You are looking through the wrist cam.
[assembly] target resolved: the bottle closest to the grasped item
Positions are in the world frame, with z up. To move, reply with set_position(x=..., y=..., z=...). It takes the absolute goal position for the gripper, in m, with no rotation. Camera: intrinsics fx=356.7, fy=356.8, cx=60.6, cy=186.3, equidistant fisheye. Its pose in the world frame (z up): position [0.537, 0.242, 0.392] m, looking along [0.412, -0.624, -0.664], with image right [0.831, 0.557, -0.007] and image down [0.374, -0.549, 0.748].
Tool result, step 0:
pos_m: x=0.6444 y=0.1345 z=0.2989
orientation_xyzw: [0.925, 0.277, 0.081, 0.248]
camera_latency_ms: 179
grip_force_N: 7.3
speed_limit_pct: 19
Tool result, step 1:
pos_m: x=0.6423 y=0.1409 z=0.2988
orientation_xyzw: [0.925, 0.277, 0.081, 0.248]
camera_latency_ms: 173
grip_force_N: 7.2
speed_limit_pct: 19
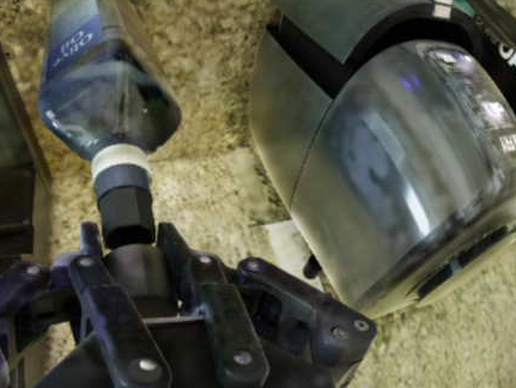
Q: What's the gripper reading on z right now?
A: 0.2988 m
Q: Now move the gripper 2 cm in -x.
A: set_position(x=0.6223, y=0.1409, z=0.2988)
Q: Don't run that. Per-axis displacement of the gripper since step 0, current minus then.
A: x=-0.0021 y=0.0064 z=-0.0001
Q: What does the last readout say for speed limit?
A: 19%
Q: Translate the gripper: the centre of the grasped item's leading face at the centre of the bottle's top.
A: set_position(x=0.6440, y=0.1392, z=0.2818)
